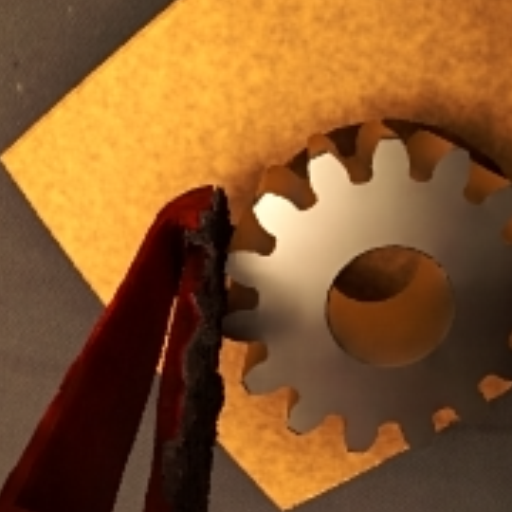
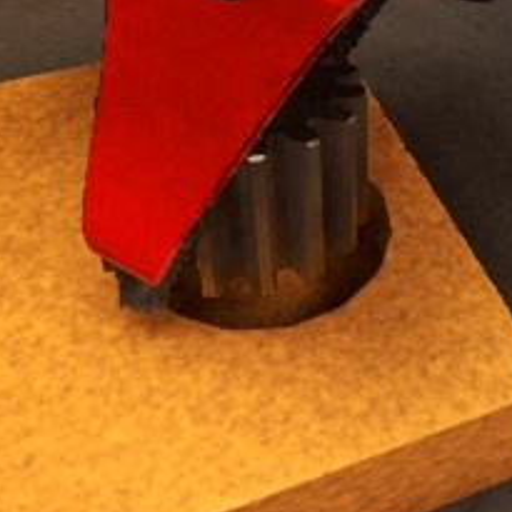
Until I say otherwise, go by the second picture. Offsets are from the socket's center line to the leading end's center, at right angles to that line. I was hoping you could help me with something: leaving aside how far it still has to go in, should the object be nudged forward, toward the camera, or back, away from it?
back

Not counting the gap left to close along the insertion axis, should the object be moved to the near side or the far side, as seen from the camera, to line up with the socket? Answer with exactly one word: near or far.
far

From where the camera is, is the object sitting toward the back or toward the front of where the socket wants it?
front

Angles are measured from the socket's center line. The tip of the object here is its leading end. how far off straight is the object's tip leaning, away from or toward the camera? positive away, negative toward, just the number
-10°

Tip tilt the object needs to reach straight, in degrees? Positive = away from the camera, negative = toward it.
+10°

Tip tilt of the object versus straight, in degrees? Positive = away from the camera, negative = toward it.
-10°

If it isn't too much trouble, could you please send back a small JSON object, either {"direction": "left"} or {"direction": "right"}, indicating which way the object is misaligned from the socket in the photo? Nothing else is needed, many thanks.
{"direction": "left"}

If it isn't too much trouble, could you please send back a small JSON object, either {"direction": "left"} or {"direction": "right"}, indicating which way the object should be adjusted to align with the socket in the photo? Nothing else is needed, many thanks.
{"direction": "right"}
